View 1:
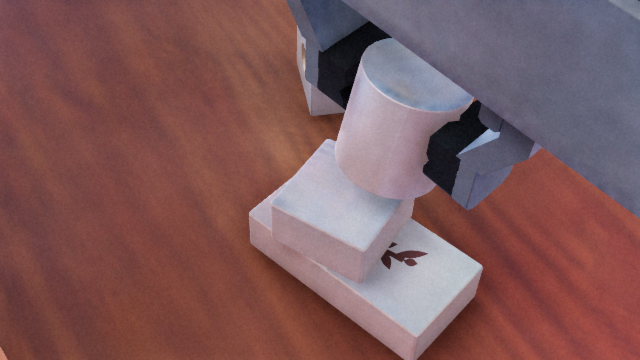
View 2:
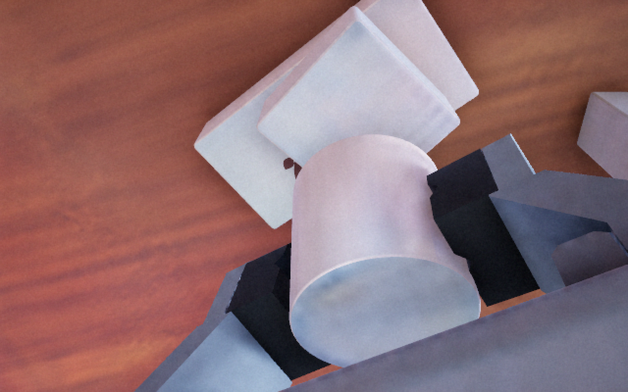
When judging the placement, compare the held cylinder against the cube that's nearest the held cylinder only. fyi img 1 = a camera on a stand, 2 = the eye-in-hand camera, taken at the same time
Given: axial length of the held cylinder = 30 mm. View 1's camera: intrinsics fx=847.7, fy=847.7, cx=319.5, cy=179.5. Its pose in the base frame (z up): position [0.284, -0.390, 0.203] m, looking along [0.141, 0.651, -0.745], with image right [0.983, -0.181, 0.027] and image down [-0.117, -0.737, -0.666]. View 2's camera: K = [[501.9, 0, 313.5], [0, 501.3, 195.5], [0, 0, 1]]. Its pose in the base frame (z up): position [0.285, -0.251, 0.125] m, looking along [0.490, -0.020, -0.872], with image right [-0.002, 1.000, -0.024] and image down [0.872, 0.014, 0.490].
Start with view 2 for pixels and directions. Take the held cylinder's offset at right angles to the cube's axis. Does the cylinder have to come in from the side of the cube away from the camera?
Yes
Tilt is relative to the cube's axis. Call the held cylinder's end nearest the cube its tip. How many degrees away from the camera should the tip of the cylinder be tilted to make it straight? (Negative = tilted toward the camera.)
11°
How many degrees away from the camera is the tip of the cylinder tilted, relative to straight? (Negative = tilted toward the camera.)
-11°
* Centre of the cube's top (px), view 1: [345, 190]
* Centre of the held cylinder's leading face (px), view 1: [387, 160]
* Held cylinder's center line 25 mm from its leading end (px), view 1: [413, 87]
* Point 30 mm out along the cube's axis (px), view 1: [351, 109]
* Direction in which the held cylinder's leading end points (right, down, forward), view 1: [-0.21, 0.70, 0.68]
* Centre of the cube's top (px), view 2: [357, 125]
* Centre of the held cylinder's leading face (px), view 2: [366, 195]
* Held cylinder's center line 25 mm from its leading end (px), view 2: [380, 296]
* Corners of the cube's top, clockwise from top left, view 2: [357, 15], [464, 122], [357, 215], [252, 128]
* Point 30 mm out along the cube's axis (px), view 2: [368, 200]
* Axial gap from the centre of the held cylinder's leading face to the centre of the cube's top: 8 mm
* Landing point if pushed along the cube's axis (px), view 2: [363, 176]
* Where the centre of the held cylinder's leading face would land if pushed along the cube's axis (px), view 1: [384, 180]
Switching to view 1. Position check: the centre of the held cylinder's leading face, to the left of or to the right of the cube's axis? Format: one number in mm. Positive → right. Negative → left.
+10
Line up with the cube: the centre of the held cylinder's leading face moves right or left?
Left
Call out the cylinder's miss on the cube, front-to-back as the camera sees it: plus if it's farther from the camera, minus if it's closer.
+5 mm
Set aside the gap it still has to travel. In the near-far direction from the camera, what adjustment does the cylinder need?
Move it nearer the camera.
